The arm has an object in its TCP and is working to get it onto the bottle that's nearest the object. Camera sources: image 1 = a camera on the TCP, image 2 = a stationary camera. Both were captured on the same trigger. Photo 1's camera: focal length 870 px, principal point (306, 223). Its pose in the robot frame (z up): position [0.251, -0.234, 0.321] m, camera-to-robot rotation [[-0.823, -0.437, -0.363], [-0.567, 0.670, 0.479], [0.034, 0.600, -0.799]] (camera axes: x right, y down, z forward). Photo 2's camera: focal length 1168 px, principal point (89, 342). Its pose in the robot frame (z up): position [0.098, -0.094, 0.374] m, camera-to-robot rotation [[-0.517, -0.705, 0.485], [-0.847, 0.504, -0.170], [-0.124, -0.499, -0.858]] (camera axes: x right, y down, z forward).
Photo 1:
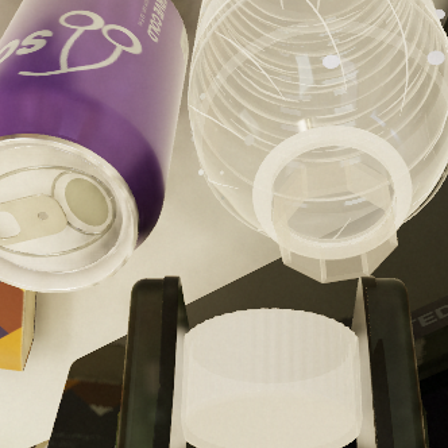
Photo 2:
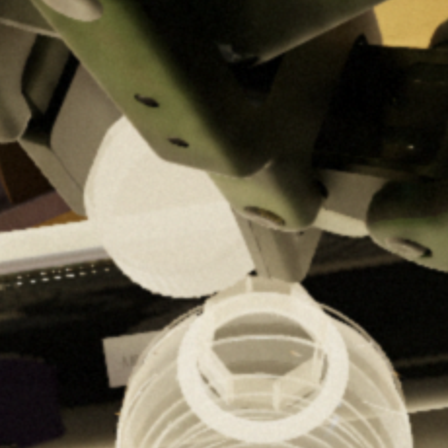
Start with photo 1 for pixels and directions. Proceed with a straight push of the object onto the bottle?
No. Swing the object's rear end 19 degrees toward the viewer, pivoting on its leading end. Move the object 12.5 mm to the right. Then guide it straight on.
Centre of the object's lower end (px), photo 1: (270, 351)
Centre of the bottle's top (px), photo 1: (337, 236)
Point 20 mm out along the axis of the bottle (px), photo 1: (344, 307)
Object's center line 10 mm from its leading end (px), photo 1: (270, 410)
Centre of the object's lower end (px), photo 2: (189, 210)
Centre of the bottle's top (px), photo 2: (263, 330)
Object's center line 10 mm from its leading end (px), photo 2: (178, 190)
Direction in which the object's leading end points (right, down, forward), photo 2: [0.26, 0.21, 0.94]
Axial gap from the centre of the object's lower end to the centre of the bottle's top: 30.1 mm
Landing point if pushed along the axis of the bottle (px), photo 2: (198, 308)
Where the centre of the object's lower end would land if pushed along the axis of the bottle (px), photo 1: (270, 236)
